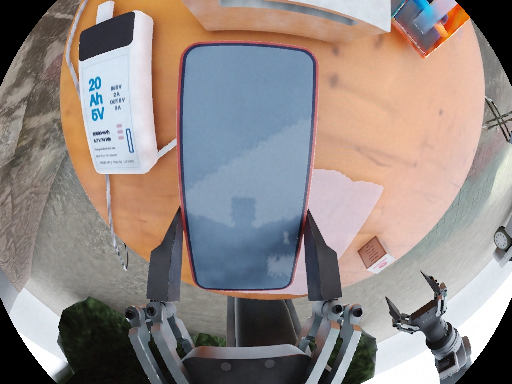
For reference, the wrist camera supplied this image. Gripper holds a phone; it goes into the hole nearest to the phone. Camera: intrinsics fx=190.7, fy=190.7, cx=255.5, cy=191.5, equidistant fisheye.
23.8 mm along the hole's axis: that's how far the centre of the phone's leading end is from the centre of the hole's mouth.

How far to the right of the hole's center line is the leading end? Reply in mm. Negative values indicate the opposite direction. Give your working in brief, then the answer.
Leading end at (250, 43), hole at (292, 7)
Gap along the axis ≈ 23.8 mm
Pushed straight in, it lands at (253, 7)
Its miss has a component of 39.3 px to the left
Scale that way ≈ 1.82 px/mm
Offset = 39.3 / 1.82 = 21.6 mm
Answer: -21.6
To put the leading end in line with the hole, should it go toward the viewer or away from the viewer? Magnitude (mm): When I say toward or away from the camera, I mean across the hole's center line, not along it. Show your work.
Leading end at (250, 43), hole at (292, 7)
Gap along the axis ≈ 23.8 mm
Pushed straight in, it lands at (253, 7)
Its miss has a component of 2.5 px away from the viewer
Scale that way ≈ 0.6 px/mm
Offset = 2.5 / 0.6 = 4.2 mm
Answer: 4.2 mm toward
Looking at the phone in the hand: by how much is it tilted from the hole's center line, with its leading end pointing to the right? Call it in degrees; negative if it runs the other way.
-1
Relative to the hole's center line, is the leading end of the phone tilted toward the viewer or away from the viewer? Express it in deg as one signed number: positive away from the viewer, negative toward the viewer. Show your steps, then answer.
If it were straight, the phone would be seen about 78° from end-on
It's seen about 64° from end-on
Its rear end leans 78 - 64 = 14° toward the viewer, so its leading end points away from the viewer
Answer: 14
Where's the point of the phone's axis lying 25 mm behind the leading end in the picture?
(248, 82)
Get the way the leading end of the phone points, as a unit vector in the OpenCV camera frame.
[0.04, -0.95, -0.32]
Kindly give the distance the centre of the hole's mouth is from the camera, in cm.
12.2 cm
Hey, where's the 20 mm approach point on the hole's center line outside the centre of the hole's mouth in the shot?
(290, 38)
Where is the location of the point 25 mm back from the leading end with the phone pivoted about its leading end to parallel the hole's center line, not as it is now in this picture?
(248, 83)
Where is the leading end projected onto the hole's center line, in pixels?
(289, 44)
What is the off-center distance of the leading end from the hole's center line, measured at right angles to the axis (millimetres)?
21.9
